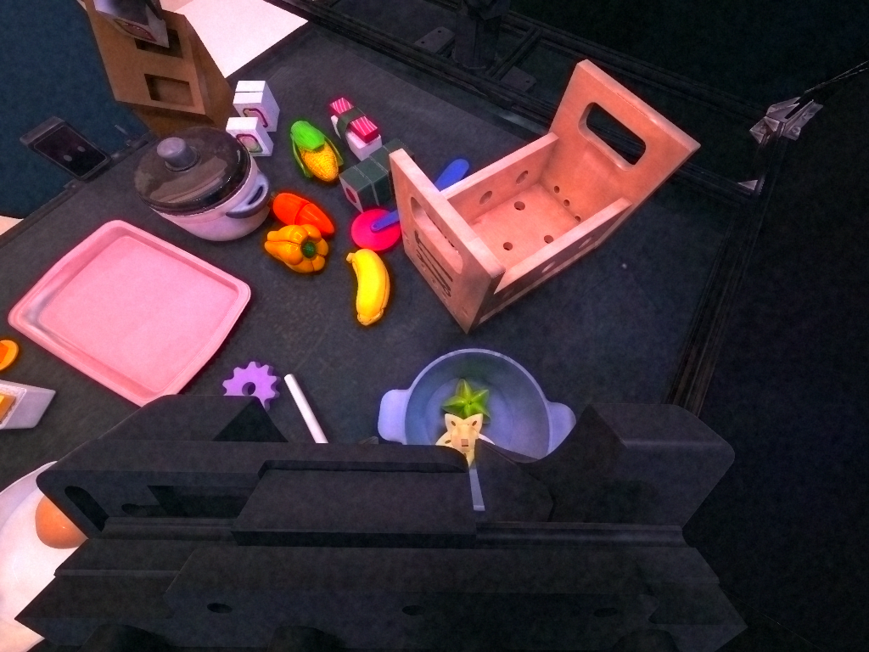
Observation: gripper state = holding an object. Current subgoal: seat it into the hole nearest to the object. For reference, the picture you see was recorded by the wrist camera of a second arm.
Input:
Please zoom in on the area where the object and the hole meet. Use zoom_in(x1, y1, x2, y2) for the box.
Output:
zoom_in(80, 0, 210, 130)
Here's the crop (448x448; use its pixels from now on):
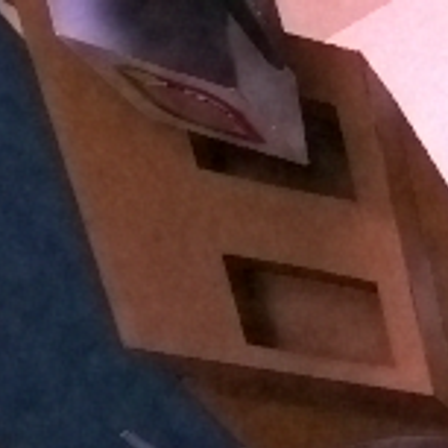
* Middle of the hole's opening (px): x=267, y=136
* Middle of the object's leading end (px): x=223, y=97
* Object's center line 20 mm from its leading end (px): x=179, y=52
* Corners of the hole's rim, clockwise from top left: x=168, y=63, x=335, y=103, x=358, y=203, x=197, y=169
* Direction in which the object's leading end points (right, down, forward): [-0.35, -0.35, 0.87]
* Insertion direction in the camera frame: [-0.35, -0.37, 0.86]
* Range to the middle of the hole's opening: 50.6 cm
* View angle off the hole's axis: 26 degrees
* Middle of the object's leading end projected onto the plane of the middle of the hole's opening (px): x=229, y=104
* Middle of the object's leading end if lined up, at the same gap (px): x=261, y=130
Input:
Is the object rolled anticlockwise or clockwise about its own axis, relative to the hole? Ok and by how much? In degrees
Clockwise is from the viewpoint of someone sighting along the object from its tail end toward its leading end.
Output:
5 degrees clockwise
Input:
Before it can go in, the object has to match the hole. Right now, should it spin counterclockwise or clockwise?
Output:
counterclockwise
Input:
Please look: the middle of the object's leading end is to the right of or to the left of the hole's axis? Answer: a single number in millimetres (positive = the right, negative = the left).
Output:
-6.8
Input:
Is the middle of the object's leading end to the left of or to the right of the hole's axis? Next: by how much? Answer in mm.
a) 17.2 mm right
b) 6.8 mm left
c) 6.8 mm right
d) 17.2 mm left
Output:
b
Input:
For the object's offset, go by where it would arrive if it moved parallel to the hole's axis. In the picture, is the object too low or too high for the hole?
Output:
It's too high in the picture.
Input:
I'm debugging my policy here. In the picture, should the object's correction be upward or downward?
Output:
Downward
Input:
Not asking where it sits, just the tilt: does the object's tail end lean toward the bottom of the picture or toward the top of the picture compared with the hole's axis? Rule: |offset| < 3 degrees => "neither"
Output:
neither
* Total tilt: 1 degree
